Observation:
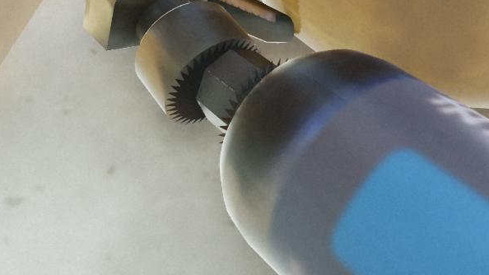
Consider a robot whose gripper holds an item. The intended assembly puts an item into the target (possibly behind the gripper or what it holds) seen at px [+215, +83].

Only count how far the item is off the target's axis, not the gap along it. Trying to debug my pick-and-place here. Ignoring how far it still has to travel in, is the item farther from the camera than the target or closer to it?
Closer
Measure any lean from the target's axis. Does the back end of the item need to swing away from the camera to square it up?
Yes
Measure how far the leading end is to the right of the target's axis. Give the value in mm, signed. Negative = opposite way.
2.8
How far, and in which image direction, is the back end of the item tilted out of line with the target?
9° to the right
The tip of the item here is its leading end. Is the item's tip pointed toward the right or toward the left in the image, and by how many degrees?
Toward the left, 9°
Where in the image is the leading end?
[231, 85]
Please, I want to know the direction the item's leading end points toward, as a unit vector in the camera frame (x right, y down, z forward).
[-0.60, -0.45, 0.66]
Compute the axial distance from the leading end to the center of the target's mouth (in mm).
5.2
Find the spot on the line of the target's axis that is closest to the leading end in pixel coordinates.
[226, 96]
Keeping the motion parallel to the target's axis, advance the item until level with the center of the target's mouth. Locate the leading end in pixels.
[220, 71]
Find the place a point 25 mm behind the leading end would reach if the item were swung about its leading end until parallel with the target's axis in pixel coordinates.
[289, 155]
